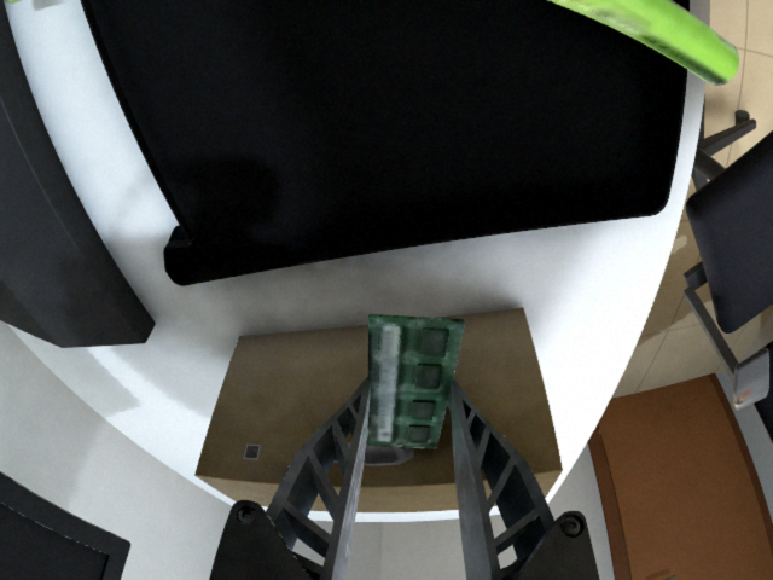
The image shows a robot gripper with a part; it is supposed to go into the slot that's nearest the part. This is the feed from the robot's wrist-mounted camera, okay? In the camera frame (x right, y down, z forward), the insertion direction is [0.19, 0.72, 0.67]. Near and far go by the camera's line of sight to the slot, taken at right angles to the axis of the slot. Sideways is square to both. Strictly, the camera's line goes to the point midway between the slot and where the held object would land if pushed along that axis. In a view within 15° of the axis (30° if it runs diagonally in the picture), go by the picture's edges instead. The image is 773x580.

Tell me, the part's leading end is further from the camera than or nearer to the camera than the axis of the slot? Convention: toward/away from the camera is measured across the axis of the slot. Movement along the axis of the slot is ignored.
Nearer

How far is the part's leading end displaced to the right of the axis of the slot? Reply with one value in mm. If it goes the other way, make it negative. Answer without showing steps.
15.0

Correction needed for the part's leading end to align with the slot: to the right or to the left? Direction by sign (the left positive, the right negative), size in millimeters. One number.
15.0

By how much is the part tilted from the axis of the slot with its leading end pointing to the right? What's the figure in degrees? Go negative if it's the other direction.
-16

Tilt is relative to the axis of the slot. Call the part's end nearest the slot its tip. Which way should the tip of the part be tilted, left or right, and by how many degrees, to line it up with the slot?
Right, 16 degrees

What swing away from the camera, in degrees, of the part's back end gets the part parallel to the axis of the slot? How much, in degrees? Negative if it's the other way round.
-4

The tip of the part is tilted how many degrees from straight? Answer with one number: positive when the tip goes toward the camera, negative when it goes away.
+4°
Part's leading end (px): (402, 446)
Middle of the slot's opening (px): (365, 454)
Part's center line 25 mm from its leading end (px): (406, 409)
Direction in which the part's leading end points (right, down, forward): [-0.04, 0.84, 0.54]
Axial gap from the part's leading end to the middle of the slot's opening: 5.6 mm
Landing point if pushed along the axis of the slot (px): (404, 451)
